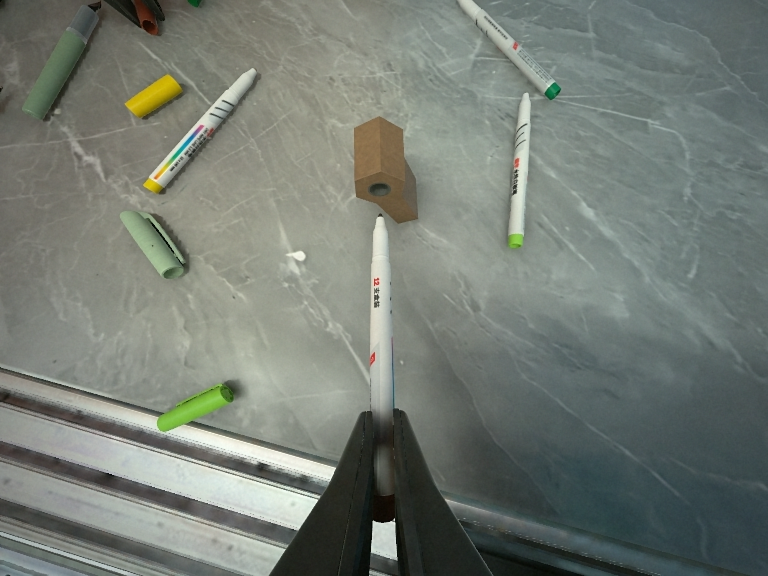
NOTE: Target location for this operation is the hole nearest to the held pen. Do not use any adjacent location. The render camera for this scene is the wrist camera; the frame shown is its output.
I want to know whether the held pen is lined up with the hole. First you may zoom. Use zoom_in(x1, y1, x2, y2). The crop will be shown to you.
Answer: zoom_in(320, 180, 420, 280)
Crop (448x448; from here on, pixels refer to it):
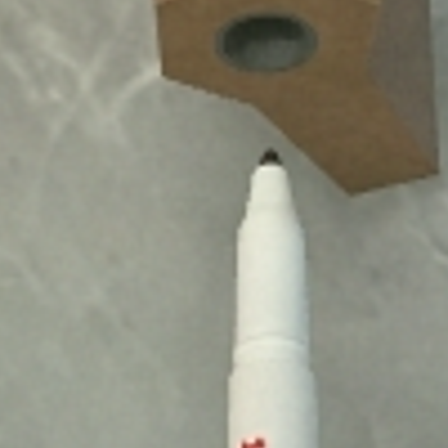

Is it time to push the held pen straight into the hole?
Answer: No. Tilt the held pen's rear end 13 degrees away from the camera, pivoting on its leading end. Shift the held pen 2.8 mm toward the camera. Then guide it straight in.

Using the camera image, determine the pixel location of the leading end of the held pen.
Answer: (270, 150)

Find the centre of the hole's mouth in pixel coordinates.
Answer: (266, 43)

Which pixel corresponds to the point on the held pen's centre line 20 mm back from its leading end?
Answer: (271, 283)

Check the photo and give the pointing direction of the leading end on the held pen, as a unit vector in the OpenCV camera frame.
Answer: [-0.01, -0.92, 0.40]

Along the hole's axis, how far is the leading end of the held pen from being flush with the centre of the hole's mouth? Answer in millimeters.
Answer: 13.1 mm

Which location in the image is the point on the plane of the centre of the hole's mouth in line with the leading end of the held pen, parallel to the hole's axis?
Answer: (267, 56)

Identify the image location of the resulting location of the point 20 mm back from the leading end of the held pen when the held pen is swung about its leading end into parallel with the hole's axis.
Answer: (274, 300)
